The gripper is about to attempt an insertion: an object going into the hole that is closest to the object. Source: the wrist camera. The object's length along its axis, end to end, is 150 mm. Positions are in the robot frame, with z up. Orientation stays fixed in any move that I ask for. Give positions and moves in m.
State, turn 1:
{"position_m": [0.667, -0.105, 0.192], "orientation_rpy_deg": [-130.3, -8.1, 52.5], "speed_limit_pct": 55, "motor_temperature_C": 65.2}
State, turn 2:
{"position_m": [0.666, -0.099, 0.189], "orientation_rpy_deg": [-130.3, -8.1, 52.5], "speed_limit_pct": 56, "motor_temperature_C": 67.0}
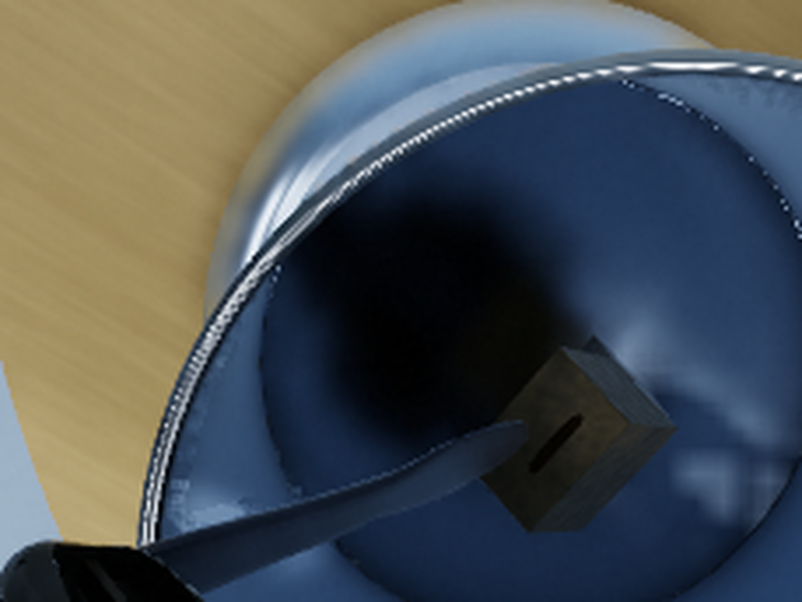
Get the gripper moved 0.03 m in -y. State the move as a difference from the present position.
[0.000, -0.030, 0.000]

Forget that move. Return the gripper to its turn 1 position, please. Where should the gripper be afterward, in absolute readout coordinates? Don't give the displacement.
[0.667, -0.105, 0.192]
